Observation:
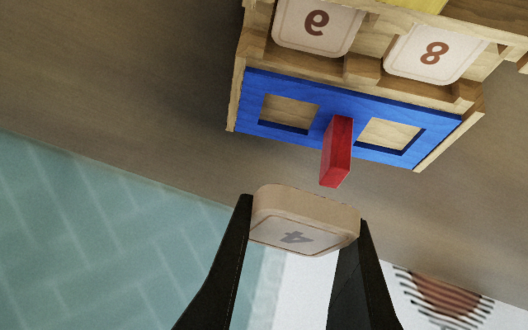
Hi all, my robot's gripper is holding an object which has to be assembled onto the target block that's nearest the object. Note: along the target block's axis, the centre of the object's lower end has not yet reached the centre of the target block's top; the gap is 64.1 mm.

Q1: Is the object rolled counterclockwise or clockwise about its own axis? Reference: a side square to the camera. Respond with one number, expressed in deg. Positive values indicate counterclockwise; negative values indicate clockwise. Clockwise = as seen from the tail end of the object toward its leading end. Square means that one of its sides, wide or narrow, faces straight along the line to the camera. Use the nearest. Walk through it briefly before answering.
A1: Across its leading end, its midline runs from (249, 197) to (340, 225)
Square to the camera, that would run from (246, 204) to (347, 218)
So it's rolled about 23° clockwise
So: -23
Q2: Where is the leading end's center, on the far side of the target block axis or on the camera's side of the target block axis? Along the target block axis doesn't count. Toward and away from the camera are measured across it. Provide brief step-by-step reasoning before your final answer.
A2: Leading end at (296, 211), target block at (316, 23)
Gap along the axis ≈ 64.1 mm
Pushed straight on, it lands at (317, 43)
Its miss has a component of 20.2 px away from the camera
Scale that way ≈ 2.27 px/mm
Offset = 20.2 / 2.27 = 8.9 mm
So: Far side
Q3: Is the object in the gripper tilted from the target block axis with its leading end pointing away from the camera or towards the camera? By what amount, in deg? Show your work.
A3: Leading end at (296, 211)
10 mm back along its center line: (291, 246)
If it were straight, that would be at (291, 246)
The difference has a component of 0.1 px away from the camera
At about 1.19 px/mm, that's 0.1 / 1.19 = 0.1 mm
Its tail end leans asin(0.1 / 10) = 1° that way, so its leading end points towards the camera
So: 1° towards
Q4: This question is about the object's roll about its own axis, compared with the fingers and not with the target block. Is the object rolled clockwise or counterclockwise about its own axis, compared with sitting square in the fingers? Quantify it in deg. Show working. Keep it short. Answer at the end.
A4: Across its leading end, its midline runs from (249, 197) to (340, 225)
Square in the fingers, that would run from (246, 200) to (345, 222)
So it's rolled about 12° clockwise
So: 12° clockwise
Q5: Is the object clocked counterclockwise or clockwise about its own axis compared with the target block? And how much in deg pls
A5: 13° clockwise
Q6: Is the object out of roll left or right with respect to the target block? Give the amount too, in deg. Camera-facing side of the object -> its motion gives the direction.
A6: 13° right
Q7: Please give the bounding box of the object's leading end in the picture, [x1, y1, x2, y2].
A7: [233, 177, 369, 237]
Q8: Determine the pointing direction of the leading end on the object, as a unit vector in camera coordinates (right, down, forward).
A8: [0.16, -0.87, 0.47]
